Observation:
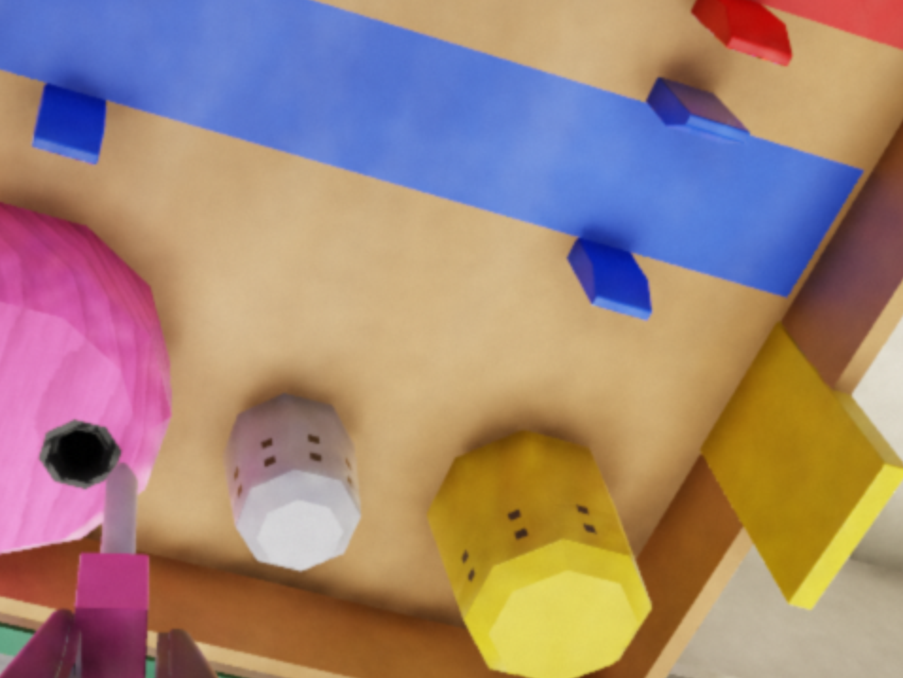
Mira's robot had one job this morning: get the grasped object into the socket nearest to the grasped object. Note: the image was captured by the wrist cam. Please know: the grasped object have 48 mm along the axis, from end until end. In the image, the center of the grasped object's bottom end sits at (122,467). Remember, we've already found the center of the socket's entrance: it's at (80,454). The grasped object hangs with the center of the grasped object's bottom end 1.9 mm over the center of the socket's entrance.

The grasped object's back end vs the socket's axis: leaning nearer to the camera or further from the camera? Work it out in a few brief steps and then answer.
Leading end at (122,467)
30 mm back along its center line: (115,598)
If it were straight, that would be at (118,618)
The difference has a component of 18.9 px nearer to the camera
At about 7.07 px/mm, that's 18.9 / 7.07 = 2.7 mm
Its back end leans asin(2.7 / 30) = 5° that way, so its leading end points further from the camera
So: nearer

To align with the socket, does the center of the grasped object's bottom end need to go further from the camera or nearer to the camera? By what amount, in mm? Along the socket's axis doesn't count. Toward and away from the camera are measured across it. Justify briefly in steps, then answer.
Leading end at (122,467), socket at (80,454)
Gap along the axis ≈ 1.9 mm
Pushed straight in, it lands at (123,459)
Its miss has a component of 2.1 px further from the camera
Scale that way ≈ 6.49 px/mm
Offset = 2.1 / 6.49 = 0.3 mm
So: 0.3 mm nearer

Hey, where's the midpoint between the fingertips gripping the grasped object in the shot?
(112,610)

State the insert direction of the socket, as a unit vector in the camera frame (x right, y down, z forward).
[0.00, -0.55, 0.83]

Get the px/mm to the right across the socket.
7.8

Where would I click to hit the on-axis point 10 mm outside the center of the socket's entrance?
(76,499)

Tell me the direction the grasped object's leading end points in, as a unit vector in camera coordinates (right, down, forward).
[0.01, -0.47, 0.88]

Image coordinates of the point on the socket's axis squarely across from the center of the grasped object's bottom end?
(79,463)
